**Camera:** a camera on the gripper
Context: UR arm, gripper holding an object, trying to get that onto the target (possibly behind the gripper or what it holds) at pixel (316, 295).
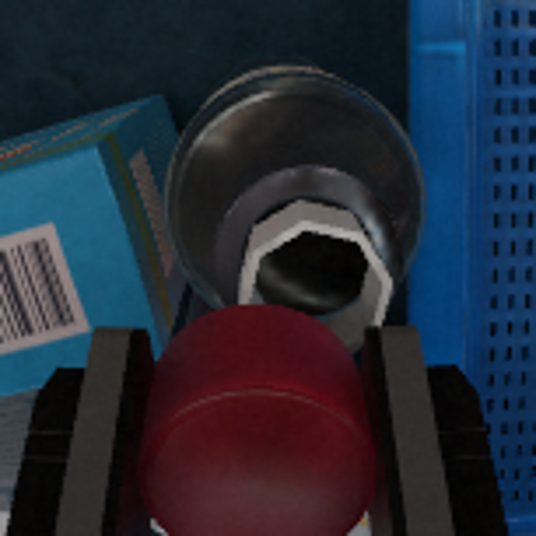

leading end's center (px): (256, 396)
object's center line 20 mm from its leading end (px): (257, 482)
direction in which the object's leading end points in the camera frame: [-0.06, -0.28, 0.96]
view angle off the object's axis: 32°
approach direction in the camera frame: [-0.07, -0.12, 0.99]
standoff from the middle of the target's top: 17 mm
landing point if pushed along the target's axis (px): (256, 354)

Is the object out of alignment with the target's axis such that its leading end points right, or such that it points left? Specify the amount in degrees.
right, 1°

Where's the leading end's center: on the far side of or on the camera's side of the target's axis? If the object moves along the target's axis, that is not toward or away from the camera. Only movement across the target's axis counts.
far side

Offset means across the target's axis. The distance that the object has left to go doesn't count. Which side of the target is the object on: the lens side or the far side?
the far side

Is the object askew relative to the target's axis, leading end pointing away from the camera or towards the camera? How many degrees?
towards, 9°
